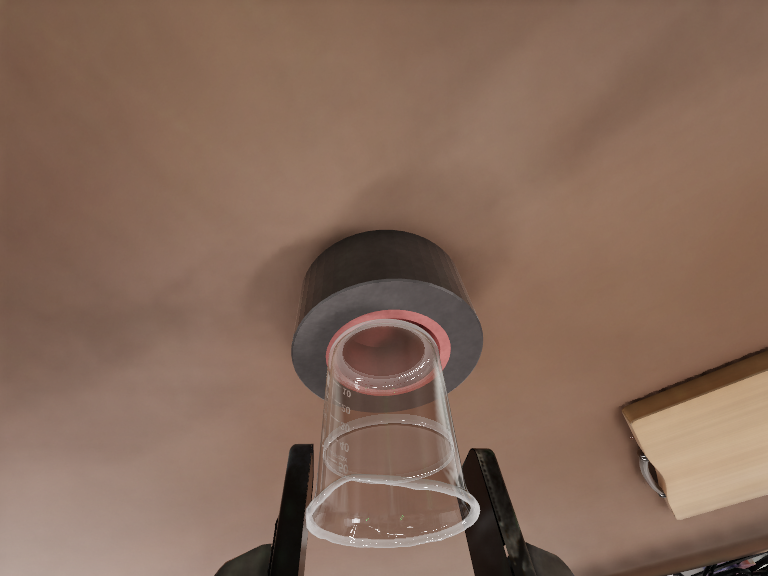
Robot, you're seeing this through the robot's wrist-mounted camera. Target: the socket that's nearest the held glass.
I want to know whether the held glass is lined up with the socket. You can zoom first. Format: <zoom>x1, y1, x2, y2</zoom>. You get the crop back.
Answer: <zoom>200, 210, 560, 570</zoom>
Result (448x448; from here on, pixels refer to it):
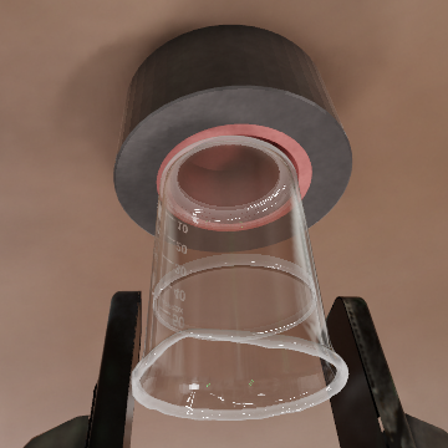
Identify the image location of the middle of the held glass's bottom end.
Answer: (228, 175)
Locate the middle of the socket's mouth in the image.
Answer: (235, 183)
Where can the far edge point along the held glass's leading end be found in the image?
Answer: (233, 212)
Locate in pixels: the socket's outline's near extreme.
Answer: (229, 135)
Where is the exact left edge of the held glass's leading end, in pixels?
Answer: (167, 180)
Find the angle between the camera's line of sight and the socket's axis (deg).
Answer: 48 degrees
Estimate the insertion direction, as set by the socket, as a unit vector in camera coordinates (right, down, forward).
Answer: [-0.08, -0.60, 0.80]
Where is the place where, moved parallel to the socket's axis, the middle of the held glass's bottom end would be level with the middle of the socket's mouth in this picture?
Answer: (227, 165)
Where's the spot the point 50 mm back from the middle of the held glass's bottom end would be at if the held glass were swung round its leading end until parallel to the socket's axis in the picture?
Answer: (245, 332)
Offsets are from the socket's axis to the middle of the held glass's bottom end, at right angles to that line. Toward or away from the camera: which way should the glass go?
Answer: Away from the camera
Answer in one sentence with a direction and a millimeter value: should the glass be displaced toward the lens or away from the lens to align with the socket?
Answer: It should be displaced 8.8 mm away from the lens.
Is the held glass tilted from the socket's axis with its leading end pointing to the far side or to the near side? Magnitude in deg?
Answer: near side, 3 degrees
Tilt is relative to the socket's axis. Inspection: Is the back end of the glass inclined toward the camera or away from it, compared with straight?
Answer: The back end is inclined 3° away from the camera.
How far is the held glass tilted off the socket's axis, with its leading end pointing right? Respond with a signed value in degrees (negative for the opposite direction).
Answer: +3
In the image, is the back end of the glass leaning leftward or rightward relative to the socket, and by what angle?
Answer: Leftward, 3°
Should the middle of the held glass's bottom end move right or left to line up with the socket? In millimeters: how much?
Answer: right, 1.8 mm
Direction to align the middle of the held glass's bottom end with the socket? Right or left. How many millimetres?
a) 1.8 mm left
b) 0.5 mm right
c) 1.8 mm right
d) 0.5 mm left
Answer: c
